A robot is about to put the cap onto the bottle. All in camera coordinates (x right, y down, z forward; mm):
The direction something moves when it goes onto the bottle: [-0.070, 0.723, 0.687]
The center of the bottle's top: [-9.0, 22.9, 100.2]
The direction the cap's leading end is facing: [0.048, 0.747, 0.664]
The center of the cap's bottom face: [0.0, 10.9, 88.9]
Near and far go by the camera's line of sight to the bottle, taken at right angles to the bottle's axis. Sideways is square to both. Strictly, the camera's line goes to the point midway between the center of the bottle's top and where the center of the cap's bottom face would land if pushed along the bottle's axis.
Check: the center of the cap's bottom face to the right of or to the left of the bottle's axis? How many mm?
Right, 7.9 mm
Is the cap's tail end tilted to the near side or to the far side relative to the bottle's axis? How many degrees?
Far side, 2 deg
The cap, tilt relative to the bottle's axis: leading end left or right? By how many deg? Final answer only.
Right, 7 deg
